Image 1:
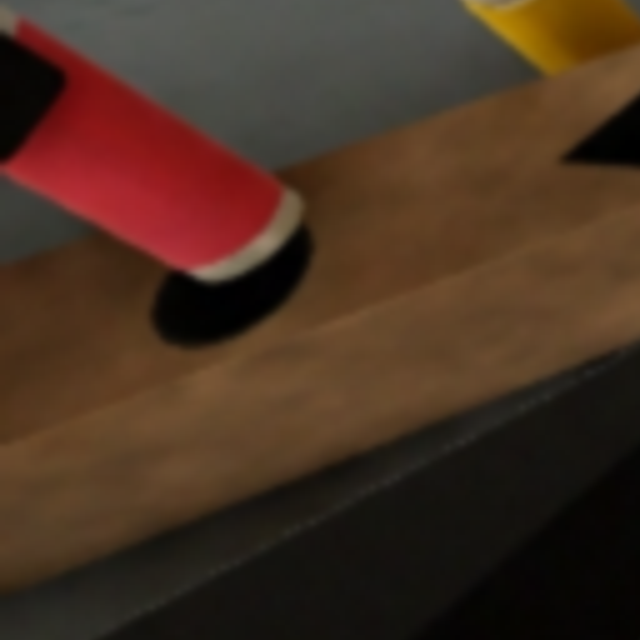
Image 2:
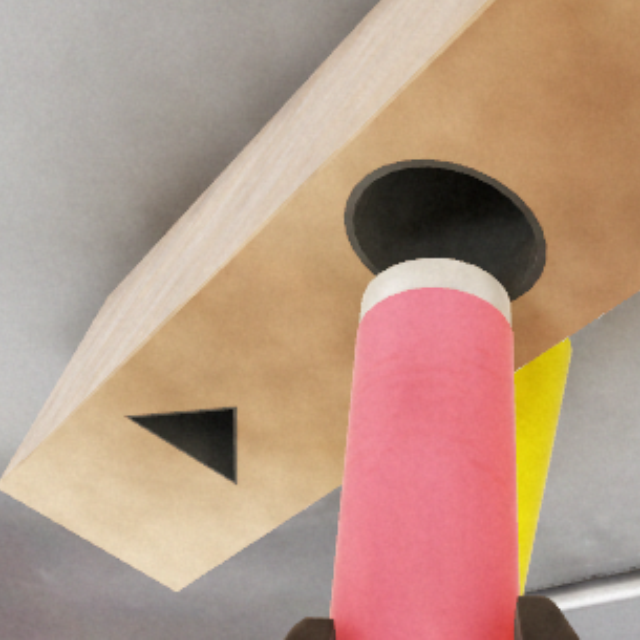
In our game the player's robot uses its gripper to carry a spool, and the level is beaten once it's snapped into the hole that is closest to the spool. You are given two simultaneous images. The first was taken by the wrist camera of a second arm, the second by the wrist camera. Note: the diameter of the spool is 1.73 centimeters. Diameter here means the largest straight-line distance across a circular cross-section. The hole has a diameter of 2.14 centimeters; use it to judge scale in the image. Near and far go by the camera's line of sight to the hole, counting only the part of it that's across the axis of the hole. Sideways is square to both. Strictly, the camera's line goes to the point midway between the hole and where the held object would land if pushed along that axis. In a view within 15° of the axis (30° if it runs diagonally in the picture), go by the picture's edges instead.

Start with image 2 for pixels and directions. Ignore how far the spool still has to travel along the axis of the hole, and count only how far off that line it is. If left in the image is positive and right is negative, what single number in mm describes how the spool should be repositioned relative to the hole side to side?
+2 mm
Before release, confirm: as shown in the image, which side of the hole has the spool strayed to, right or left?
Right
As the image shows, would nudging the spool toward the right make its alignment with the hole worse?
Yes
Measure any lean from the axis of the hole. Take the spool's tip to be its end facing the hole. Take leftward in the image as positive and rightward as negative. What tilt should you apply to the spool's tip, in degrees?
-12°
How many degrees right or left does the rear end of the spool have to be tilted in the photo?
12° left.
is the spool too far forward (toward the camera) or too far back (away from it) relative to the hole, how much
too far back, 6 mm
